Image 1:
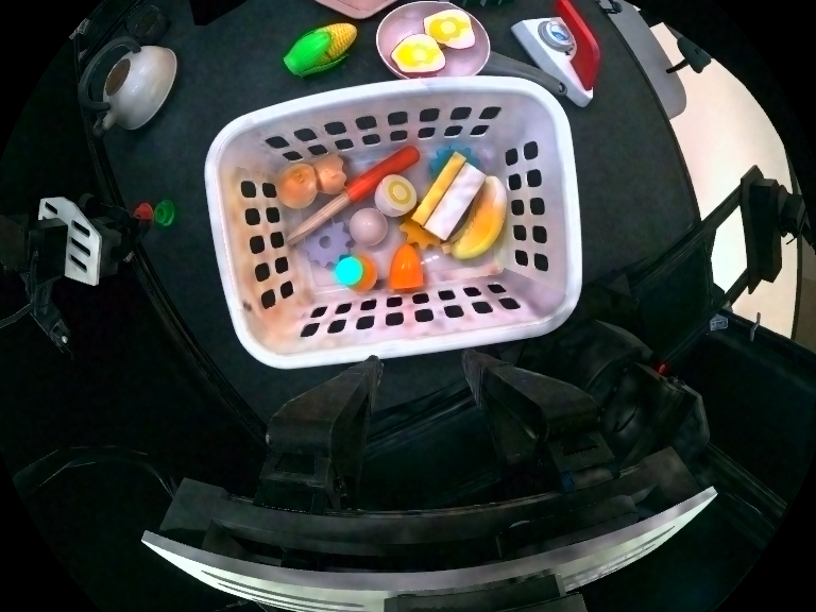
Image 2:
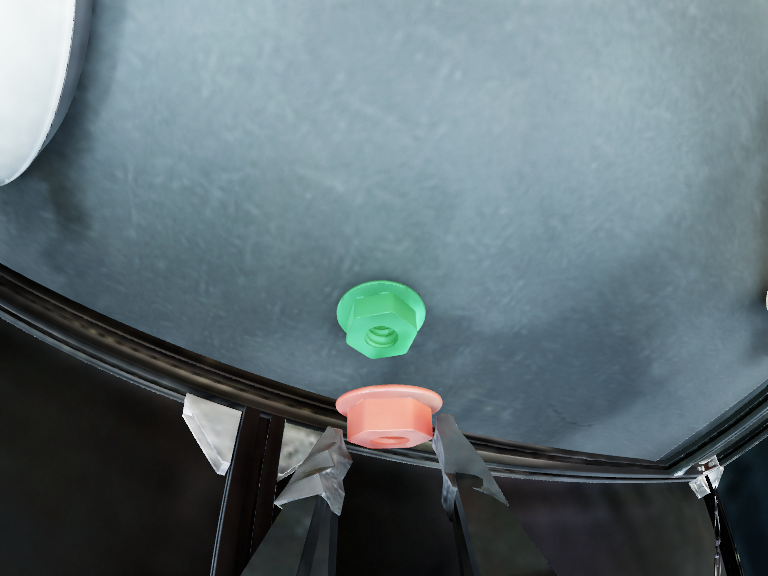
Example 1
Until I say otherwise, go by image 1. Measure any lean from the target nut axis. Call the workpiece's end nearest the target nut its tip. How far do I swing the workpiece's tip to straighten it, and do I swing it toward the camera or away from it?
5°, away from the camera
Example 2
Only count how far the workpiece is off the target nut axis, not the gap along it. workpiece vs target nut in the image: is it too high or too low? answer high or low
low
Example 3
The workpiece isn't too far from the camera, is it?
No, it isn't.
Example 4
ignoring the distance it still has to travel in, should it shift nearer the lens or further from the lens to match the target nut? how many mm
further from the lens, 1.4 mm
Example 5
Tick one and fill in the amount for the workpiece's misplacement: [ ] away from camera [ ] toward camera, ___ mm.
Toward camera, 1.4 mm
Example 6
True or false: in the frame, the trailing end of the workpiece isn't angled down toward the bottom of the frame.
False
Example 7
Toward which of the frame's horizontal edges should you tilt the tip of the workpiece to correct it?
Toward the bottom edge
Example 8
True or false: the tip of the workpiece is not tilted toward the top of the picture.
False
